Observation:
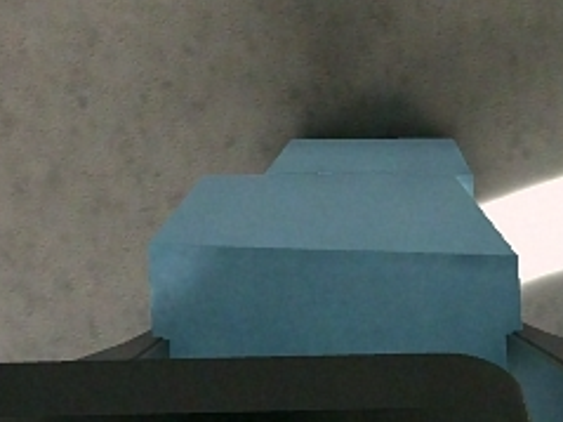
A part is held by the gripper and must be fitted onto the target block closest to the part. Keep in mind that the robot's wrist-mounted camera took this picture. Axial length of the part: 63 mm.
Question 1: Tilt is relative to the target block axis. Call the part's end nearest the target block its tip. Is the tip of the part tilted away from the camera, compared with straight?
Yes

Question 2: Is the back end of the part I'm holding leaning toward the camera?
Yes.

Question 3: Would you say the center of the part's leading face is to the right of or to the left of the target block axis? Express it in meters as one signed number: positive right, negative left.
-0.0100

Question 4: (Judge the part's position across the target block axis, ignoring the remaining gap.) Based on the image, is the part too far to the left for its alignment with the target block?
Yes

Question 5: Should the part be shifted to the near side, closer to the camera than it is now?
No

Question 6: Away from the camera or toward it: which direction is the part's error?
Toward the camera.

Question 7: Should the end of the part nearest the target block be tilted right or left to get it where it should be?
right

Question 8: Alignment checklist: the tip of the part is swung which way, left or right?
left

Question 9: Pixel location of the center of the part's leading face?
(330, 298)

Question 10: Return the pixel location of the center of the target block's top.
(371, 288)

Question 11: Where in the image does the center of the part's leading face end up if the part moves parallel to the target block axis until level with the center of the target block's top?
(339, 254)
